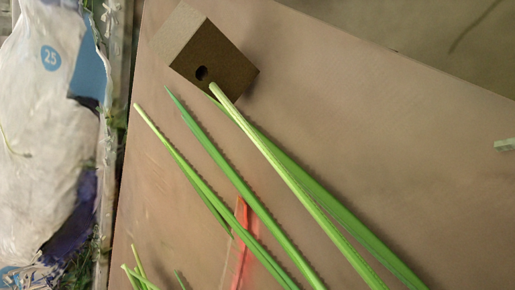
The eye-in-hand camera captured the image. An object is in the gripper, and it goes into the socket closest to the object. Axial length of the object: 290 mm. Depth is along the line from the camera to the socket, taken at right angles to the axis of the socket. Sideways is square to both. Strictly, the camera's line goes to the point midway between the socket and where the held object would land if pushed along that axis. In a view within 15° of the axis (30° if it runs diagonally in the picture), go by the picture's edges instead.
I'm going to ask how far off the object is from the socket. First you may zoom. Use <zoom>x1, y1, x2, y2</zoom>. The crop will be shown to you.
<zoom>170, 40, 270, 140</zoom>
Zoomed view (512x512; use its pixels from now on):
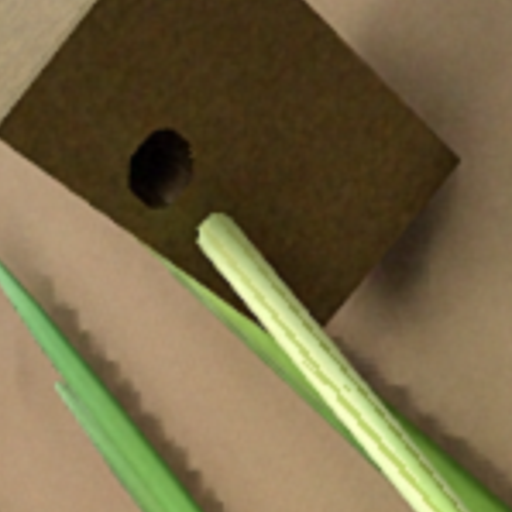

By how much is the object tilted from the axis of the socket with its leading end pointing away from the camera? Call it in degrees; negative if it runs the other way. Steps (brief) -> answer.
Leading end at (212, 228)
30 mm back along its center line: (339, 383)
If it were straight, that would be at (366, 369)
The difference has a component of 9.7 px closer to the camera
At about 7.31 px/mm, that's 9.7 / 7.31 = 1.3 mm
Its rear end leans asin(1.3 / 30) = 2° that way, so its leading end points farther from the camera
Answer: 2

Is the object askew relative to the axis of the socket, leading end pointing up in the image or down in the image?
up

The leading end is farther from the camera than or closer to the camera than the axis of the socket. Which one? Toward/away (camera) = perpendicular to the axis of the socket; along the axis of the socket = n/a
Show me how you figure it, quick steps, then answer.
Leading end at (212, 228), socket at (161, 169)
Gap along the axis ≈ 1.0 mm
Pushed straight in, it lands at (207, 224)
Its miss has a component of 70.9 px farther from the camera
Scale that way ≈ 7.78 px/mm
Offset = 70.9 / 7.78 = 9.1 mm
Answer: farther
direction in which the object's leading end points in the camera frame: [-0.49, -0.60, 0.63]
